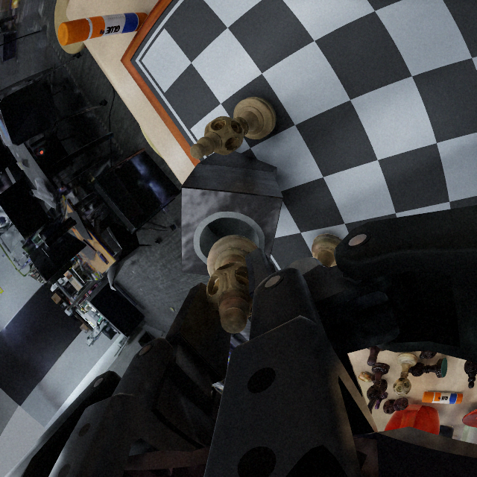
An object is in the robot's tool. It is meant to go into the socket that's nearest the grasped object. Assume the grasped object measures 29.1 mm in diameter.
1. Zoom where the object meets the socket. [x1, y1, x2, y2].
[140, 180, 390, 430]
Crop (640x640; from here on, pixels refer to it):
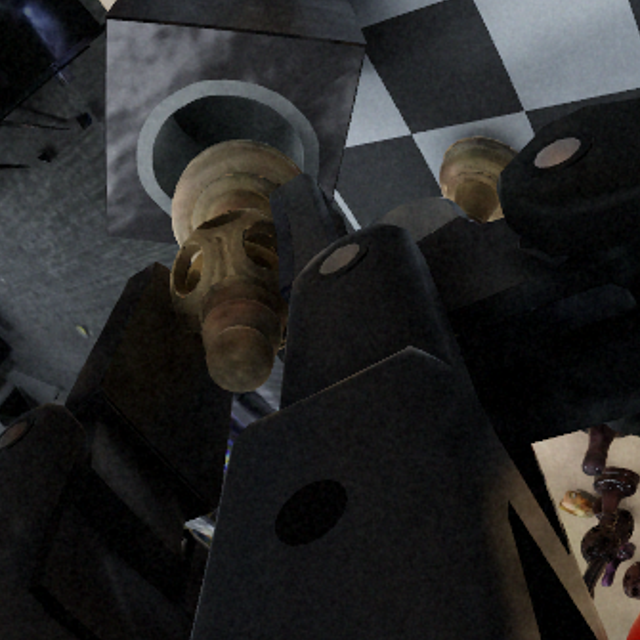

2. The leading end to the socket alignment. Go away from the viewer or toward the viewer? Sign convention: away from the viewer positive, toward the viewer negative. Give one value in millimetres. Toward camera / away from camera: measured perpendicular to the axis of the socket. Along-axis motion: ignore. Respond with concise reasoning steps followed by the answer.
Leading end at [242, 204], socket at [227, 163]
Gap along the axis ≈ 6.4 mm
Pushed straight in, it lands at [242, 187]
Its miss has a component of 23.2 px away from the viewer
Scale that way ≈ 3.8 px/mm
Offset = 23.2 / 3.8 = 6.1 mm
Final answer: -6.1

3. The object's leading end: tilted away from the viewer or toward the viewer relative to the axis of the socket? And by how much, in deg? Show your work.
If it were straight, the object would be seen about 36° from end-on
It's seen about 17° from end-on
Its rear end leans 36 - 17 = 19° toward the viewer, so its leading end points away from the viewer
Final answer: Away, 19 degrees
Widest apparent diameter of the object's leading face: 135 px
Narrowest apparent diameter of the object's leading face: 128 px
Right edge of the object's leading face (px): [309, 209]
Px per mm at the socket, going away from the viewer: 3.9
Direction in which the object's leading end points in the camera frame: [-0.01, -0.20, 0.98]
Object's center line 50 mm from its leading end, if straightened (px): [233, 397]
